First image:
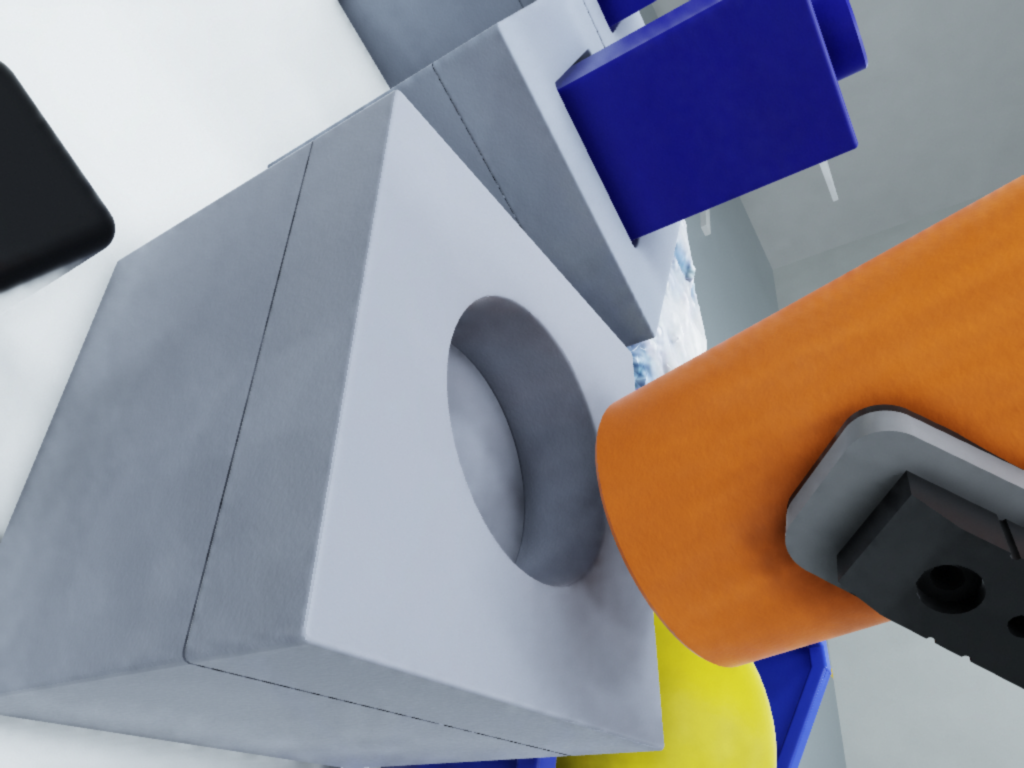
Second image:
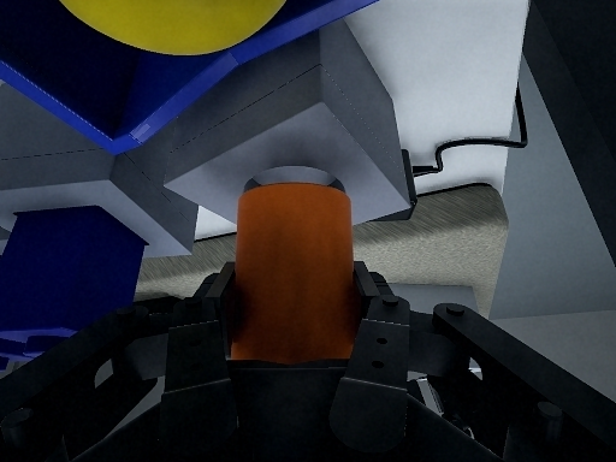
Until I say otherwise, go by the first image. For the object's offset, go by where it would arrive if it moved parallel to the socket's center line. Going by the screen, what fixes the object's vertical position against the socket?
Bring it higher
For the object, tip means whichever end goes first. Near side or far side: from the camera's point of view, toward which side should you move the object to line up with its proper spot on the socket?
Near side
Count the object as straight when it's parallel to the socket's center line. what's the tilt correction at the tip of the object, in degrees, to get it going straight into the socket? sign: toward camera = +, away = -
+5°
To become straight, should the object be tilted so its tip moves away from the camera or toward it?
It should be tilted so its tip moves toward the camera.
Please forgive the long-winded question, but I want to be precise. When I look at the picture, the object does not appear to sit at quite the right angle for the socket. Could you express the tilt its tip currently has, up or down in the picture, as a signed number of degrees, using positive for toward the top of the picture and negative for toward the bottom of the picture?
-11°
